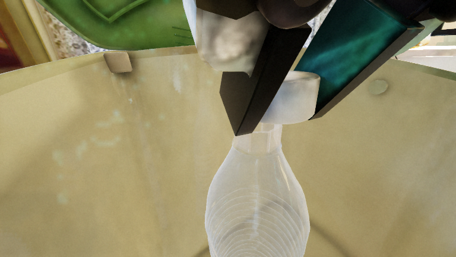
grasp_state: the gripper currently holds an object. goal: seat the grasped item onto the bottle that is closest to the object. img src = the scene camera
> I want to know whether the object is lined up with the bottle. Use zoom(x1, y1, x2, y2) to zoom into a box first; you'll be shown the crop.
zoom(210, 60, 360, 210)
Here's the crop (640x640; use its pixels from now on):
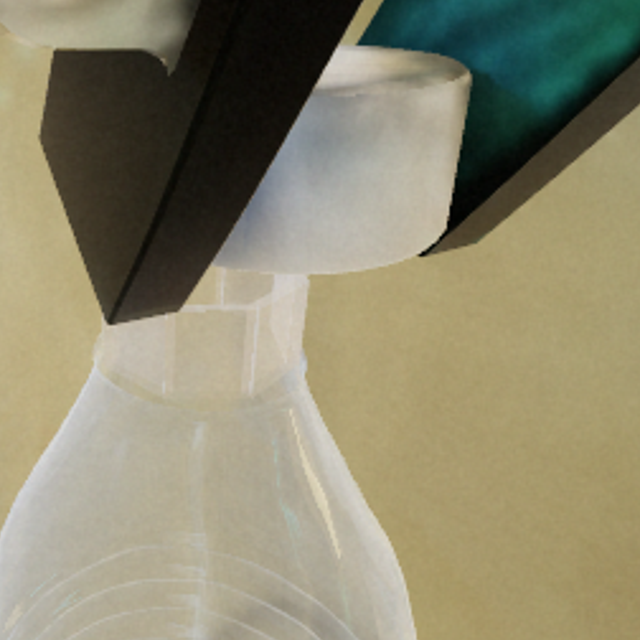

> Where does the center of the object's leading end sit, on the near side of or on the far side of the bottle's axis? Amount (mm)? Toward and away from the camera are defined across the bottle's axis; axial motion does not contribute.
Near side, 7.2 mm

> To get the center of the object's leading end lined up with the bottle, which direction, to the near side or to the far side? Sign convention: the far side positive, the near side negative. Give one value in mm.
7.2

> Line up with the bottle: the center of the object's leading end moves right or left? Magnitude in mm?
Left, 7.1 mm

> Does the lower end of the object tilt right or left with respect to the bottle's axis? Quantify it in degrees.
Right, 1 deg

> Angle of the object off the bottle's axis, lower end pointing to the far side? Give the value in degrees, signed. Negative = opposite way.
0

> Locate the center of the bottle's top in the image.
(199, 265)

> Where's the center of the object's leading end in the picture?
(274, 218)

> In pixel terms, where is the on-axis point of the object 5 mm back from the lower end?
(278, 166)

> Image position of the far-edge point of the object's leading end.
(271, 175)

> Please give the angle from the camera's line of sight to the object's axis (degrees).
70 deg

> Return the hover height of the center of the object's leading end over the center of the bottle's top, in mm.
8.4 mm

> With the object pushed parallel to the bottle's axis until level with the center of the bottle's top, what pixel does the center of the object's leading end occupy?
(267, 298)

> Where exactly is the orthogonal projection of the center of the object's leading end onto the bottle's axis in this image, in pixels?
(203, 192)

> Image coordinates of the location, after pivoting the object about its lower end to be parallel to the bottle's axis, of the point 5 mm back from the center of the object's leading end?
(279, 166)
